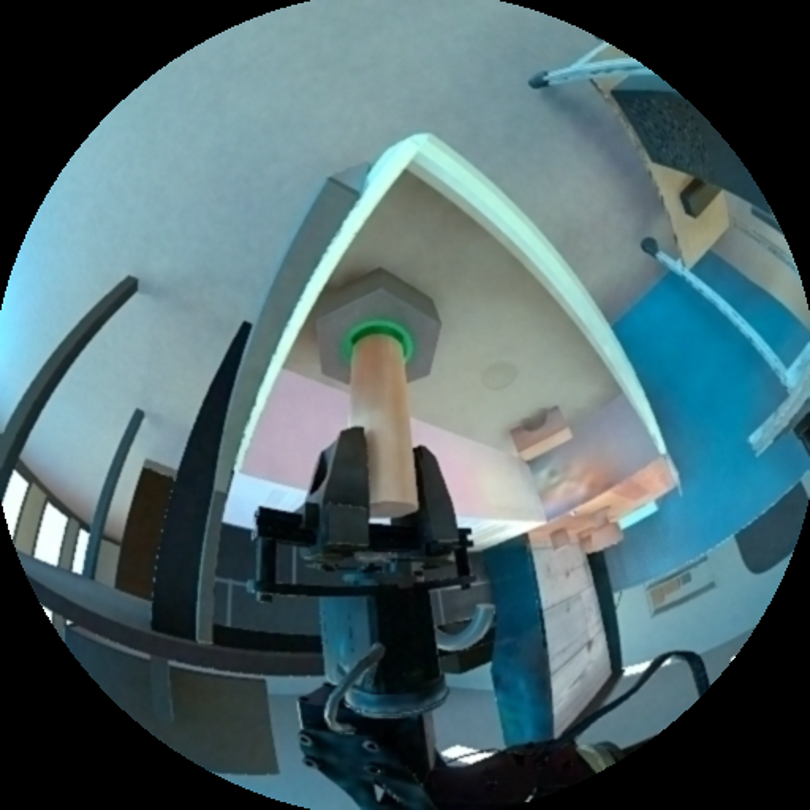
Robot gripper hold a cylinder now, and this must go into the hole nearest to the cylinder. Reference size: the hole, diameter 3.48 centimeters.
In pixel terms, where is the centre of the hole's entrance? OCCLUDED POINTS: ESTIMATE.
[377, 350]
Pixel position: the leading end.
[377, 353]
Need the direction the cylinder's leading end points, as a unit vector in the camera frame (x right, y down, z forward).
[-0.07, -0.82, 0.57]
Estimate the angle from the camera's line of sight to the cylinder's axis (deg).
45
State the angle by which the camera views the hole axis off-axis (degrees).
38
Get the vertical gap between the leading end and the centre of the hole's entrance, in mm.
3.4
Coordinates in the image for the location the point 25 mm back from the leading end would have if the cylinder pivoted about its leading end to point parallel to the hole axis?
[379, 383]
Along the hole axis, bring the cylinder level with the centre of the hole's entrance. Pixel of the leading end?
[377, 349]
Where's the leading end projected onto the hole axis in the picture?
[377, 353]
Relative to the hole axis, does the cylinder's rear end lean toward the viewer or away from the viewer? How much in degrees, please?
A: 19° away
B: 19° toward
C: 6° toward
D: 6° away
D
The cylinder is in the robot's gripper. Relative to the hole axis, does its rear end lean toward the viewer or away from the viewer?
Away
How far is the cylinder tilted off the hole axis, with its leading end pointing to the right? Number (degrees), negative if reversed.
+1
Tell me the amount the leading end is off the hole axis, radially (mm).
0.4
